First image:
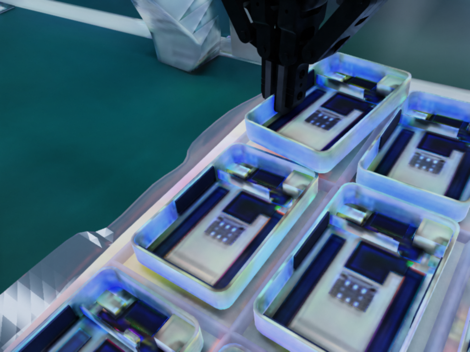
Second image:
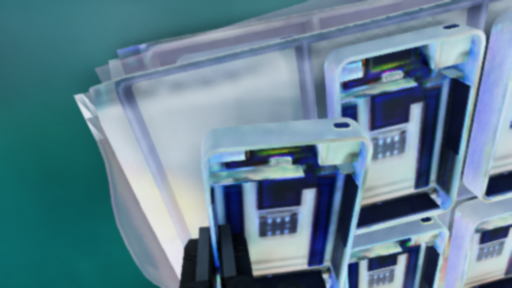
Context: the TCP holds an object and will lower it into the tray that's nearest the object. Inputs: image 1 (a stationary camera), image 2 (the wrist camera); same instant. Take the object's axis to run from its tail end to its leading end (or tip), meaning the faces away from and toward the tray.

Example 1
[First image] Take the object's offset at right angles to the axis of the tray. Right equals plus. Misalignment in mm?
6 mm
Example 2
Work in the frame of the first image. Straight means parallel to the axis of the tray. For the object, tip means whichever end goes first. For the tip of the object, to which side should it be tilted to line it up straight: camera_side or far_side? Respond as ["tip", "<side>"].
["tip", "camera_side"]
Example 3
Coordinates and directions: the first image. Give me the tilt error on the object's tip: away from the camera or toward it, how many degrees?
Away from the camera, 2°
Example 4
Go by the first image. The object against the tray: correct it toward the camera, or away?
away
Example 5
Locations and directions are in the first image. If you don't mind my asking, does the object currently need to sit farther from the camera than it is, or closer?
farther
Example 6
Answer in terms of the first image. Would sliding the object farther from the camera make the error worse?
No
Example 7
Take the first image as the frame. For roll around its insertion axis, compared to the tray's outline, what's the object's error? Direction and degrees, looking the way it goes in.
Clockwise 9°
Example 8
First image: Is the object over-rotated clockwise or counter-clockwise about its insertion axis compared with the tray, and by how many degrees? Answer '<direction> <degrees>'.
clockwise 9
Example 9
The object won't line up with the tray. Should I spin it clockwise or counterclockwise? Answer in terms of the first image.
Spin it 9° counterclockwise.
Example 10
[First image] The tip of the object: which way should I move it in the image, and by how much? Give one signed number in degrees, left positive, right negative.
2°
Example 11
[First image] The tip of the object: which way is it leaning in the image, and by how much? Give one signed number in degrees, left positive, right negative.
-2°
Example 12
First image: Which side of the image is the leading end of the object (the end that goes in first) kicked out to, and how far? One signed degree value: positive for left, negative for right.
-2°
